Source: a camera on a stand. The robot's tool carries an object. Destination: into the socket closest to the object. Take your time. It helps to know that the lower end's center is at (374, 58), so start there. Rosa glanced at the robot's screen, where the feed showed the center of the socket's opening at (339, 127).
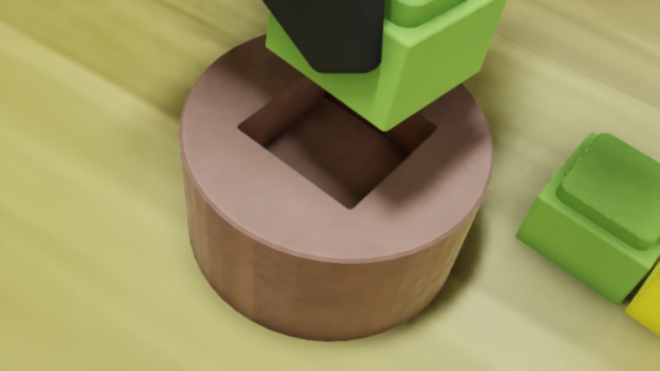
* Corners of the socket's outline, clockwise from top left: (235, 127), (330, 56), (439, 127), (350, 210)
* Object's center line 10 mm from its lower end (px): (385, 16)
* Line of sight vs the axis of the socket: 43°
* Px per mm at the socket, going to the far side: 3.2
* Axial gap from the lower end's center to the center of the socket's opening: 24.6 mm
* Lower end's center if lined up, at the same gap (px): (352, 46)
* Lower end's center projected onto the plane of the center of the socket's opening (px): (358, 139)

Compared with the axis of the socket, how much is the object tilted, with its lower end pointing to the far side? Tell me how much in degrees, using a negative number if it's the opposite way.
-6

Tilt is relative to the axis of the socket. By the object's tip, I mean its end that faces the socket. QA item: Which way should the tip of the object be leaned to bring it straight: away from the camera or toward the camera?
The tip should be leaned 6° away from the camera.

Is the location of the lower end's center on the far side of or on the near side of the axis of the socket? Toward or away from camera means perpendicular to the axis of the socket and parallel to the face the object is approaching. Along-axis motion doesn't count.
Near side

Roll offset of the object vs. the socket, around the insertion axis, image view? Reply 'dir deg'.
cw 4

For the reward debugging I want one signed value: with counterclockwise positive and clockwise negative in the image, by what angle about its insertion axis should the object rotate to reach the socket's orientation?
4°

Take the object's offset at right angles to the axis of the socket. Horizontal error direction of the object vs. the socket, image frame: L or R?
R

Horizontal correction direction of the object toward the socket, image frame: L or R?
L

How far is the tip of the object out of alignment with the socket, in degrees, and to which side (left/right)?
3 degrees, left

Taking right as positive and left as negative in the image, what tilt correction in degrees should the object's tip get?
3°
